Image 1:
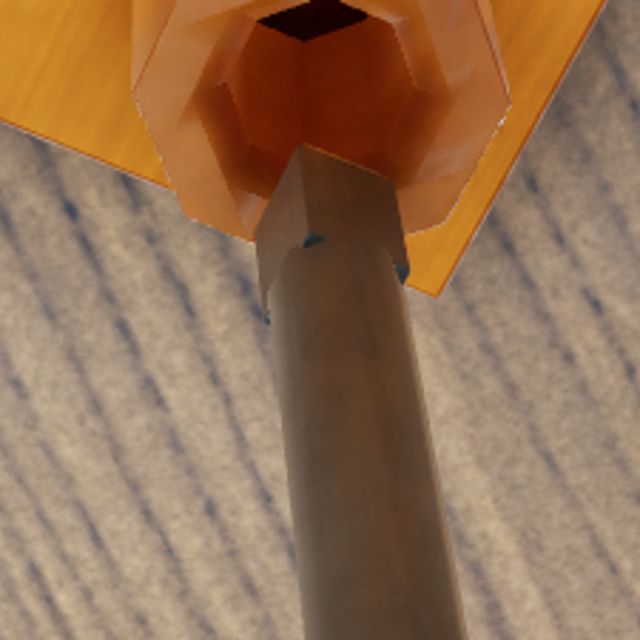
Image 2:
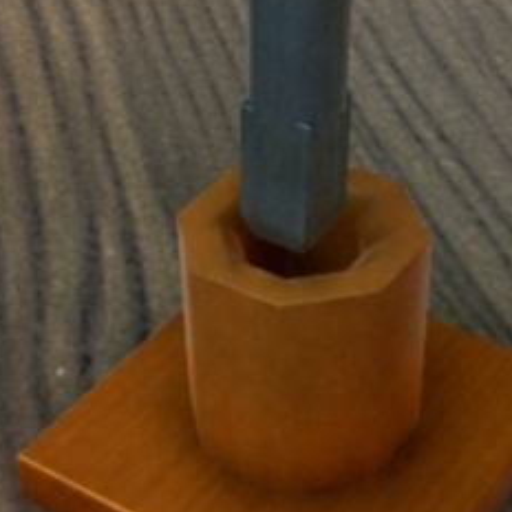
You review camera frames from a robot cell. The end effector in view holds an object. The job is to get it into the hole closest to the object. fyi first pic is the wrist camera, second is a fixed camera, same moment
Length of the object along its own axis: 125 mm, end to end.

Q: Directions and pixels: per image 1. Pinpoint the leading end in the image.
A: x=321, y=190

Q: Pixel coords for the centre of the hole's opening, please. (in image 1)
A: x=322, y=100

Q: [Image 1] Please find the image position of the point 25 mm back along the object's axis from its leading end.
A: x=346, y=364

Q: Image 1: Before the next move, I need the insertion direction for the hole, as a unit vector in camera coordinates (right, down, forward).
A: [-0.04, -0.63, 0.77]

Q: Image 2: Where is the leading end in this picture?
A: x=293, y=231

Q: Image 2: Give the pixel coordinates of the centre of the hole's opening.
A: x=302, y=224

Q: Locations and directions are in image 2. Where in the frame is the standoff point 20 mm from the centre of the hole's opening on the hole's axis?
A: x=302, y=60

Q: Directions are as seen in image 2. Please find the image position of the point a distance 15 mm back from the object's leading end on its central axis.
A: x=296, y=106

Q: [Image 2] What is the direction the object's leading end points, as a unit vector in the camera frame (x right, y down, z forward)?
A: [0.00, 0.77, 0.64]

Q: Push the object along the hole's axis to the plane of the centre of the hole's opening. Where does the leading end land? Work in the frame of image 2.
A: x=293, y=256

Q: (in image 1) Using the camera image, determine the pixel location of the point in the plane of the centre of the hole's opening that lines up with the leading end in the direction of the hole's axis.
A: x=319, y=170

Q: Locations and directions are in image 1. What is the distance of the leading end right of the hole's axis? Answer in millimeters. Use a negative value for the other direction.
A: -0.7

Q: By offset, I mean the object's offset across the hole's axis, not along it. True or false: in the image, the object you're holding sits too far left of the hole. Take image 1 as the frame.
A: True

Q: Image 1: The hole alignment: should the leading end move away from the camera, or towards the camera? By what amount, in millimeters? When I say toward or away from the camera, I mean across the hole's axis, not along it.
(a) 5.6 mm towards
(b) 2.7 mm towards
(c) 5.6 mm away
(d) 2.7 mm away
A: a

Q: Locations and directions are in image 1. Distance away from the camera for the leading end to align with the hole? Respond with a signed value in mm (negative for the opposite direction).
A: -5.6

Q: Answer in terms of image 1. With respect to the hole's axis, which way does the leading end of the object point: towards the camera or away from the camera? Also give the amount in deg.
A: 0°

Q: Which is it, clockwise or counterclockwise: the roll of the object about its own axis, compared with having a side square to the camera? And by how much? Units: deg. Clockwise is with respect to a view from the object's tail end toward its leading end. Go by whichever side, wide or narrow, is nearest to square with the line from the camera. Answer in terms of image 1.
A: 32° clockwise
